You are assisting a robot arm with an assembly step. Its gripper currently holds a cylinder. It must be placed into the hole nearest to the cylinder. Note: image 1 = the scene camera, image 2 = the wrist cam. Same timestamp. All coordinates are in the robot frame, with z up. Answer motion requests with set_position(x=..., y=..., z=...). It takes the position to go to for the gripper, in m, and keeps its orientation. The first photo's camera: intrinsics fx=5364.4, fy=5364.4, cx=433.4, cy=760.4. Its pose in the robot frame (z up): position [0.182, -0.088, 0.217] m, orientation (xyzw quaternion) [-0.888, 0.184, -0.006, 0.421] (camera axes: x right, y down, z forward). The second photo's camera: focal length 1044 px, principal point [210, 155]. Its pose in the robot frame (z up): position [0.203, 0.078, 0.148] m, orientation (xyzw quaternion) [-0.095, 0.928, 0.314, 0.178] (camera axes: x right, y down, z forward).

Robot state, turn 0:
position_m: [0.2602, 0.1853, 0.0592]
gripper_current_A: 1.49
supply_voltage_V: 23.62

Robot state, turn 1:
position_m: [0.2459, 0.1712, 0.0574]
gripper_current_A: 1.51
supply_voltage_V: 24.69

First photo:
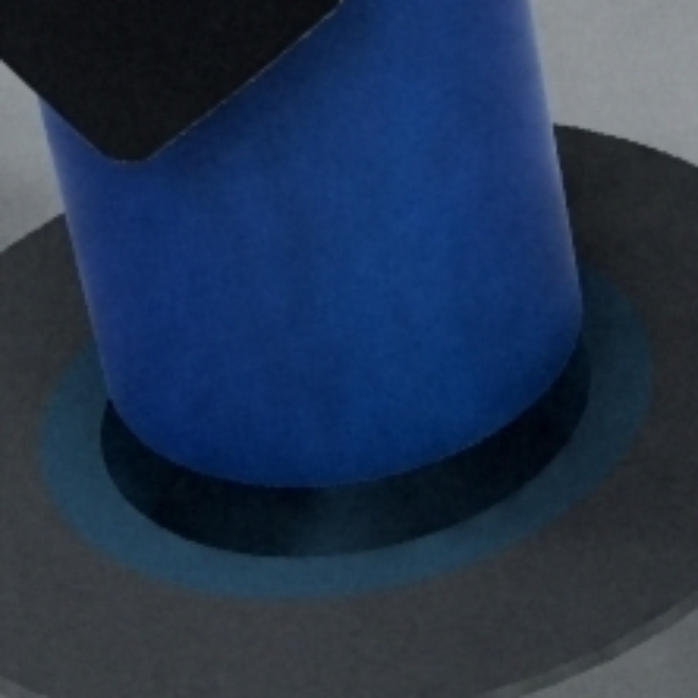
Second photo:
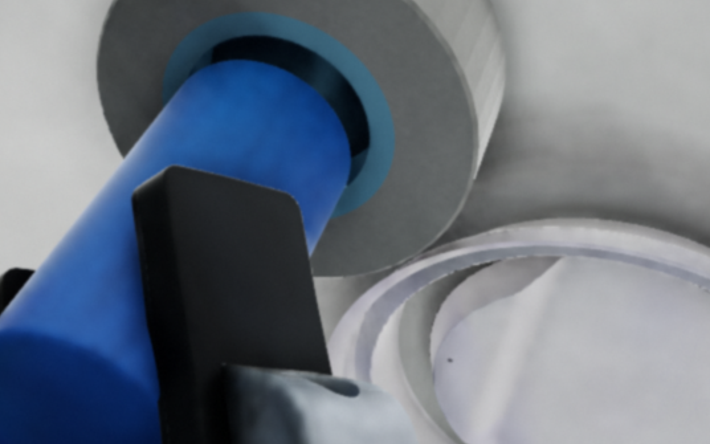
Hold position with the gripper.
set_position(x=0.2459, y=0.1712, z=0.0574)
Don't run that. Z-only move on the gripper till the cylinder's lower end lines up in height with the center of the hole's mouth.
set_position(x=0.2459, y=0.1712, z=0.0552)
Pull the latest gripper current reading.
1.51 A
